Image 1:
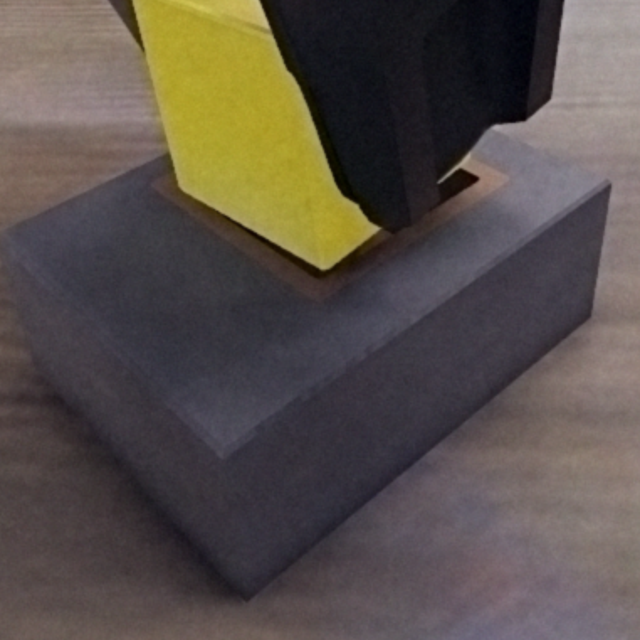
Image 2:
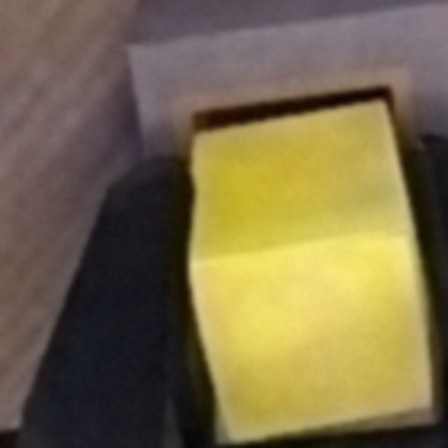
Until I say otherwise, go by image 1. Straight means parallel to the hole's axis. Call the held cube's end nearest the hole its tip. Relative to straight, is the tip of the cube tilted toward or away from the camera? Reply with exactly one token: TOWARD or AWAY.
AWAY

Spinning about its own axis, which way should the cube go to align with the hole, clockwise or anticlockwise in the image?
It should go clockwise.

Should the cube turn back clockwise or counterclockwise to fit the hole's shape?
clockwise

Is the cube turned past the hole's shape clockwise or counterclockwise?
counterclockwise

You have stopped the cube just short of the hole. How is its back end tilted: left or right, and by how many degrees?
Left, 4°
